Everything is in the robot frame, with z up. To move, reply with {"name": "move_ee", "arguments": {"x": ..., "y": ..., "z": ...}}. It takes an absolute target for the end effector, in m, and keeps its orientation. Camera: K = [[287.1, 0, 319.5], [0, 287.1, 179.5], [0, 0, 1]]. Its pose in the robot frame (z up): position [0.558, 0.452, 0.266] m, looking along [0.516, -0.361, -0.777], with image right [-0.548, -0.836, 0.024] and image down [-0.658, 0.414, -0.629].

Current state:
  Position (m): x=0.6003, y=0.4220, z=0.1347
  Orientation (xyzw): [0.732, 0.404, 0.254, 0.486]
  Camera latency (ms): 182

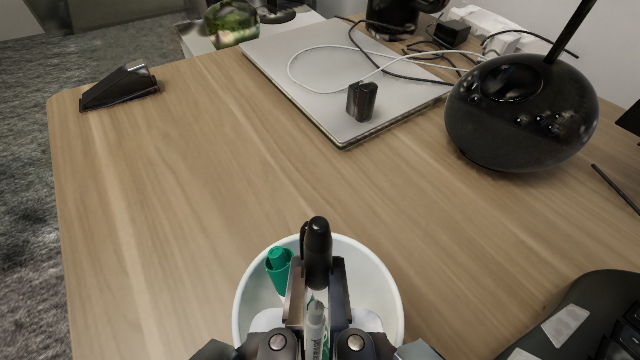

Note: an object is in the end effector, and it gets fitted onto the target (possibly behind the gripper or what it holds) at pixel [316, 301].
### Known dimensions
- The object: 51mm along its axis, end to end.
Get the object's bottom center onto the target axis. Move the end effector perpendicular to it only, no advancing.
{"name": "move_ee", "arguments": {"x": 0.5976, "y": 0.4237, "z": 0.1347}}

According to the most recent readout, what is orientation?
[0.732, 0.404, 0.254, 0.486]
